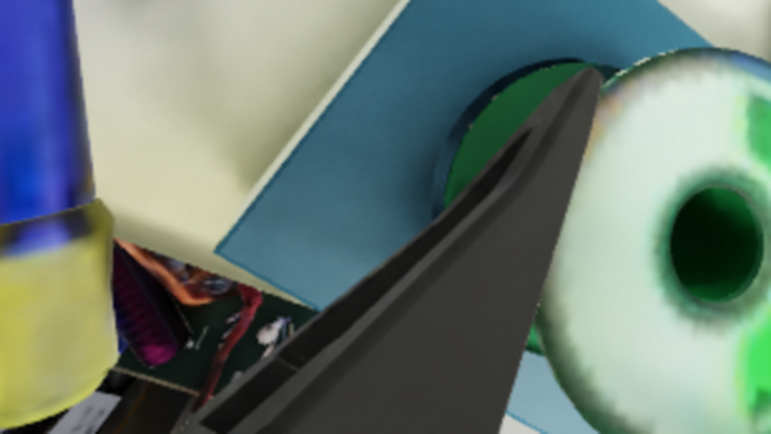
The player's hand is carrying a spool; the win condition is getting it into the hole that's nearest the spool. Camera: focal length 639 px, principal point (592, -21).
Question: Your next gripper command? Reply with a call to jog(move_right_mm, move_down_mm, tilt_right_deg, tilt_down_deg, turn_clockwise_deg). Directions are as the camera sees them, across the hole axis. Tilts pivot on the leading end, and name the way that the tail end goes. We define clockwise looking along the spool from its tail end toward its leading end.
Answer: jog(-0.7, 0.2, -3, 10, 0)
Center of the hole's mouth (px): (564, 187)
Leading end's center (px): (582, 201)
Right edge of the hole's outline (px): (680, 175)
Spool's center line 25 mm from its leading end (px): (618, 212)
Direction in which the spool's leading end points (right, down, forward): [-0.38, 0.20, 0.90]
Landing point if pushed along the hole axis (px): (566, 186)
